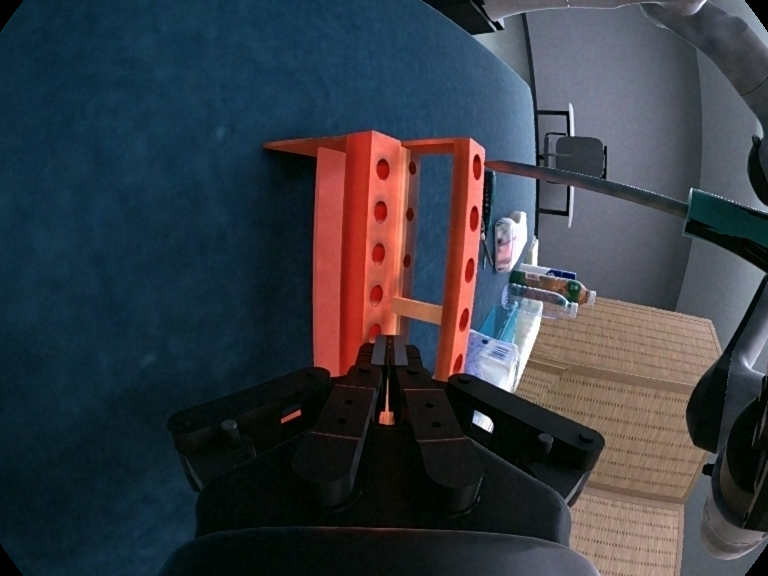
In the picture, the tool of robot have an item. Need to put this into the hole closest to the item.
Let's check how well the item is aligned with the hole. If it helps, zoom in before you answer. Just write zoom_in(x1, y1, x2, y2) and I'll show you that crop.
zoom_in(430, 110, 530, 210)
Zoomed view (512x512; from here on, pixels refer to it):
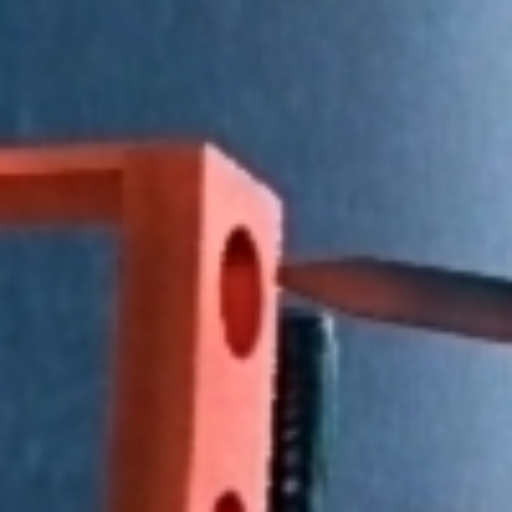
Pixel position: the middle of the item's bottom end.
(279, 276)
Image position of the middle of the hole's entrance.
(242, 293)
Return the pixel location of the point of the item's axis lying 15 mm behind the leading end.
(420, 296)
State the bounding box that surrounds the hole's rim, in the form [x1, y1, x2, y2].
[220, 227, 263, 359]
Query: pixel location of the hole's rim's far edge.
(263, 293)
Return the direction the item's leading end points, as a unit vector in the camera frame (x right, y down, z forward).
[-0.66, -0.34, 0.68]
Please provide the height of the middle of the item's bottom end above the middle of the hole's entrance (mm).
2.7 mm
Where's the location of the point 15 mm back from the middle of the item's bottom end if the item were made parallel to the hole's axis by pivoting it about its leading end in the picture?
(434, 280)
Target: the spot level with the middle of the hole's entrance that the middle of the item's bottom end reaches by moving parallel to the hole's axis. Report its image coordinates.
(252, 275)
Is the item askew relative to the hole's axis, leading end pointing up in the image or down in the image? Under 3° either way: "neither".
Up
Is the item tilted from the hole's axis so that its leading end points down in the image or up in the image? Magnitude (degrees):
Up, 6°
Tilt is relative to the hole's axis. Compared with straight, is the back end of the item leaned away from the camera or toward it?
Toward the camera
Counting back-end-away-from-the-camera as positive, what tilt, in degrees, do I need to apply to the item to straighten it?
14 degrees
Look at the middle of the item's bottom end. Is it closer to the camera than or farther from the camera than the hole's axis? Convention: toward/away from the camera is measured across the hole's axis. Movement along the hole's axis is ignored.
Farther
